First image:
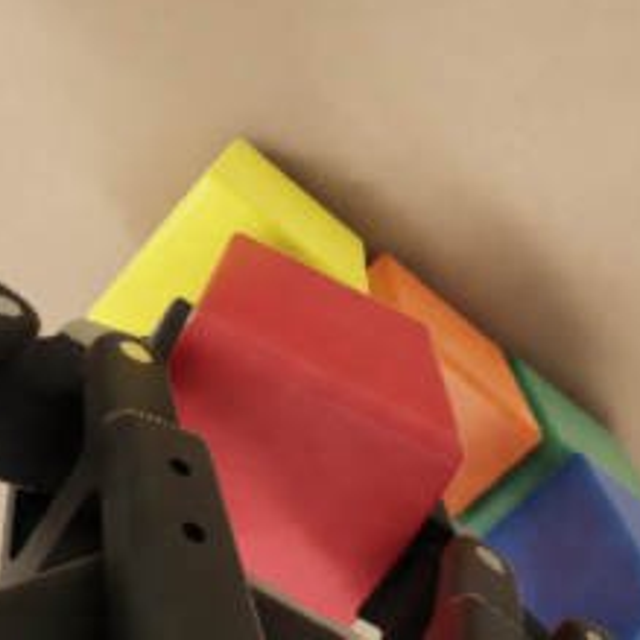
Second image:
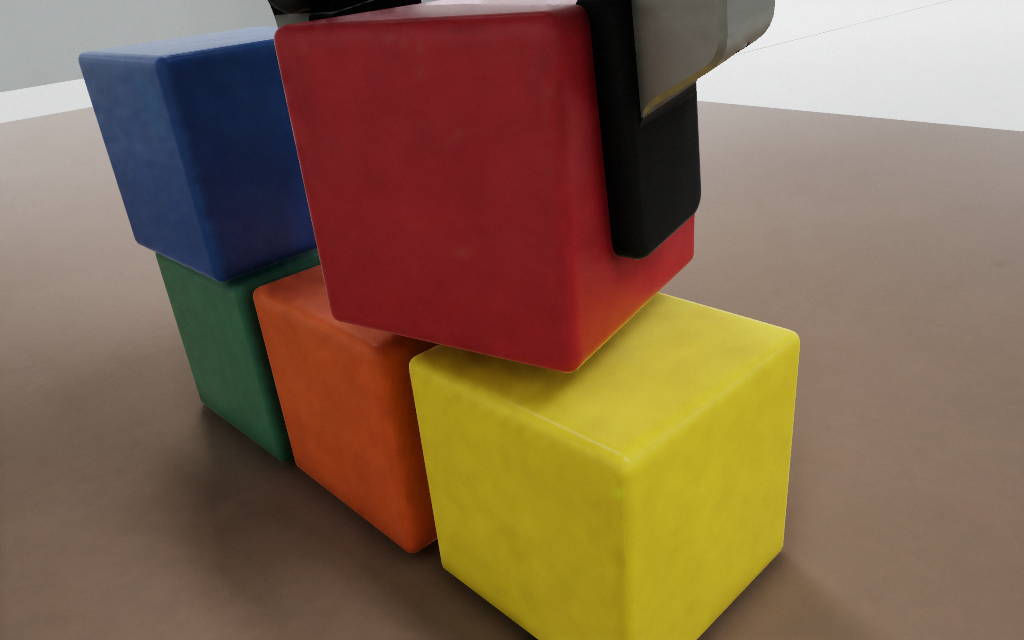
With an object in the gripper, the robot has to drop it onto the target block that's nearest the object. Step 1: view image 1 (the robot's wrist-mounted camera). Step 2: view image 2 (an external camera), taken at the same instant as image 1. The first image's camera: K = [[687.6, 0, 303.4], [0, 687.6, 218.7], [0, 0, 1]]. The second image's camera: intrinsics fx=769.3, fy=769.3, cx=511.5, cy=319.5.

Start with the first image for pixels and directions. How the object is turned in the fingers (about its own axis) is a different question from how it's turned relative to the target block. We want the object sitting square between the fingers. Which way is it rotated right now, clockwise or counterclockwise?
Right now it's rotated counterclockwise, by 5.7°.
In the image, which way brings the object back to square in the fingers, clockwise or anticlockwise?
clockwise
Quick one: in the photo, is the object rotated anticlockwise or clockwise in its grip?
It's rotated anticlockwise in its grip.
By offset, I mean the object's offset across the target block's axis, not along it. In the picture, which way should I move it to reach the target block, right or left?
left
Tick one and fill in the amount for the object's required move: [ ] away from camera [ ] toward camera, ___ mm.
Toward camera, 6 mm
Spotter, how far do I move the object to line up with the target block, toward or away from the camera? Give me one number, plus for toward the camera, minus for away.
+6 mm
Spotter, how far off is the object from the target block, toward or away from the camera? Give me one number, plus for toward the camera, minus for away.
-6 mm
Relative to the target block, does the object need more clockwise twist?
Yes.
